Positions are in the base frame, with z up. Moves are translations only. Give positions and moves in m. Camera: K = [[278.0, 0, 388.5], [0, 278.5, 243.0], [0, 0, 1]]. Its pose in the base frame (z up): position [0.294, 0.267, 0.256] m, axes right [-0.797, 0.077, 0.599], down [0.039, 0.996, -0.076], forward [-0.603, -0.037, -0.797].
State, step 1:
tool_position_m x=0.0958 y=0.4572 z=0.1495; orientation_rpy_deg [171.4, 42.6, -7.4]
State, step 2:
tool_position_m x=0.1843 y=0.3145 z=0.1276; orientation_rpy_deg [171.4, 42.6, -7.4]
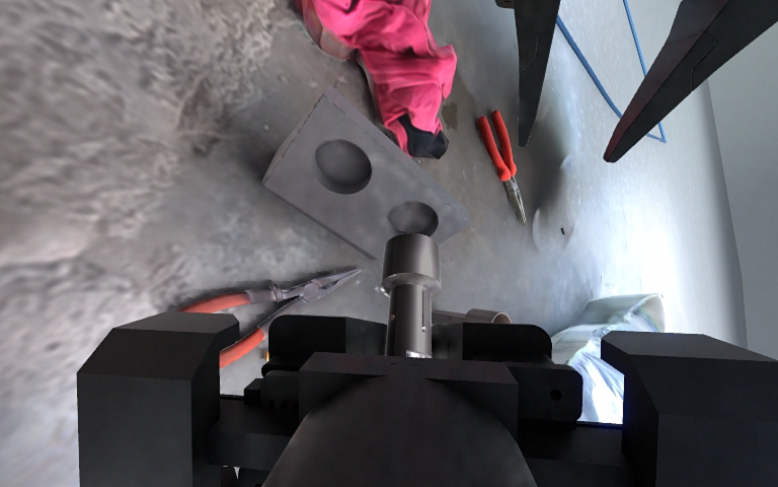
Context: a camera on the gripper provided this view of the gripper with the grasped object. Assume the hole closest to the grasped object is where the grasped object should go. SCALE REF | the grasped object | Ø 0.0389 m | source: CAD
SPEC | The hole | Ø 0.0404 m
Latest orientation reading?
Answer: [171.4, 42.6, -7.4]
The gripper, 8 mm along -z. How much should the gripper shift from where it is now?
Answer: x=0.0000 y=0.0000 z=-0.0080
